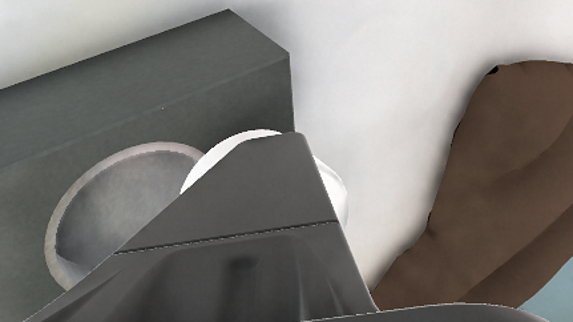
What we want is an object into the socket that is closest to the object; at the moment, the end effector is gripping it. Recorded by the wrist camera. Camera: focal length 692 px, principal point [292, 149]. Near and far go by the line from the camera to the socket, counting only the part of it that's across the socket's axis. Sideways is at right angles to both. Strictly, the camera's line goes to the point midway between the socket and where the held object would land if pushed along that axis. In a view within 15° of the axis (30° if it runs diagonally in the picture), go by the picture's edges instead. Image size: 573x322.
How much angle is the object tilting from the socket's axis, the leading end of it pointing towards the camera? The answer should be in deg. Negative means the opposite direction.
-5
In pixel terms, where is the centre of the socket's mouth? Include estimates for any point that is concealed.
[141, 224]
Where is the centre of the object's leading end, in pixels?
[243, 192]
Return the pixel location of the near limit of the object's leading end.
[209, 145]
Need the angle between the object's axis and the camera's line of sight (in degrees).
43
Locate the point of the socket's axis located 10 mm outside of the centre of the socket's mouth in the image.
[163, 256]
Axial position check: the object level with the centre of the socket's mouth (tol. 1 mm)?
no
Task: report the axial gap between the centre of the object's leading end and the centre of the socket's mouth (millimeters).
10.0
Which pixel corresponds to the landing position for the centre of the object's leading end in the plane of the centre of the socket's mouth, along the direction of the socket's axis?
[217, 165]
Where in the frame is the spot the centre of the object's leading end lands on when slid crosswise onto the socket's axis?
[163, 256]
